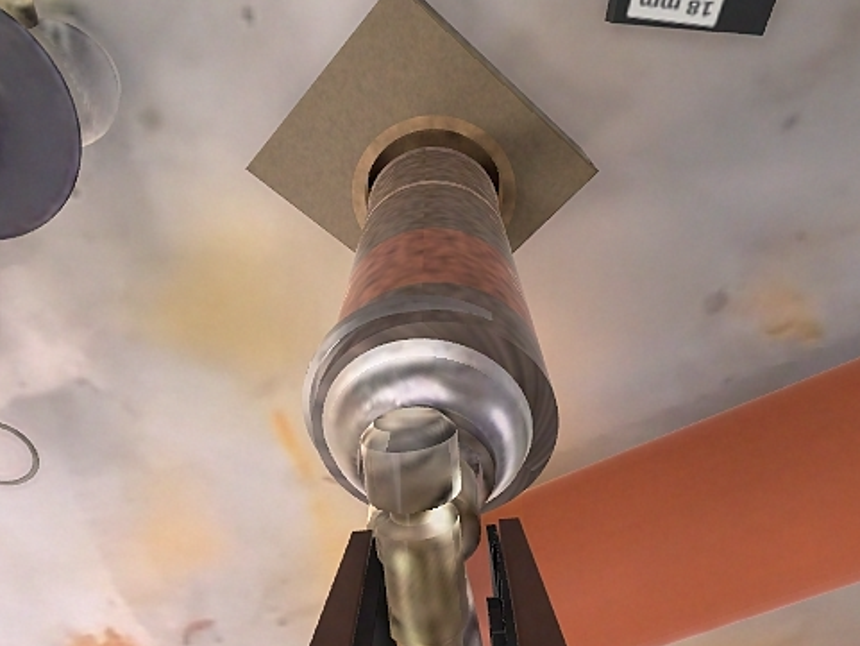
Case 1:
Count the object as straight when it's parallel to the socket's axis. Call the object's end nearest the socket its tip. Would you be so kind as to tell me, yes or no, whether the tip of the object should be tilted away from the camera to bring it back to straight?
No
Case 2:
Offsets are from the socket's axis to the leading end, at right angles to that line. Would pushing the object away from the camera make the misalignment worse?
Yes
